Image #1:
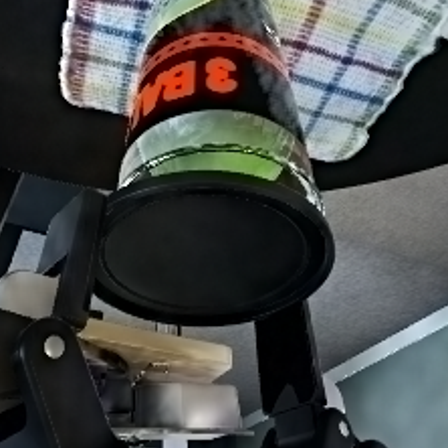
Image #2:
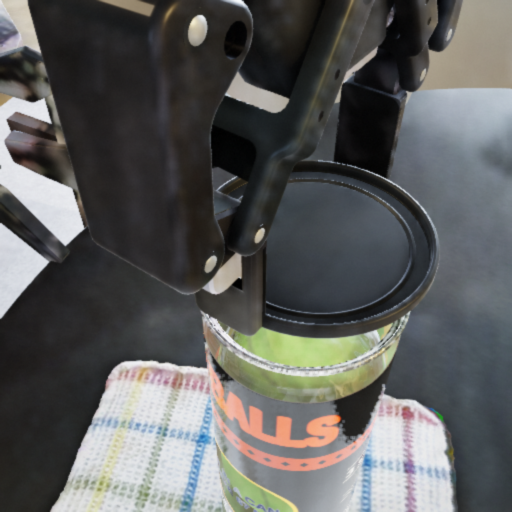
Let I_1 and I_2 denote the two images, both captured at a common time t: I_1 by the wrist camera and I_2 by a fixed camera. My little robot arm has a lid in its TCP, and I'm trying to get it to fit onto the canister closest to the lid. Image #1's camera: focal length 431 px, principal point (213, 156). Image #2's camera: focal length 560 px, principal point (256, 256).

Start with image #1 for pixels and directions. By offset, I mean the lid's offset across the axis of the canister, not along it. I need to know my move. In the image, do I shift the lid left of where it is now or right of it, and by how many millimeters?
Right of it, 4.4 mm
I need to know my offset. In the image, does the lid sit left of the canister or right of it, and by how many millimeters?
Left of it, 4.4 mm
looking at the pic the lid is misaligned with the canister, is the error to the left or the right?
to the left
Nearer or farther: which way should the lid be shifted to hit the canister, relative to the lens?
Farther
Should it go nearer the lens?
No
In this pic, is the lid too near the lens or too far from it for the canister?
Too near
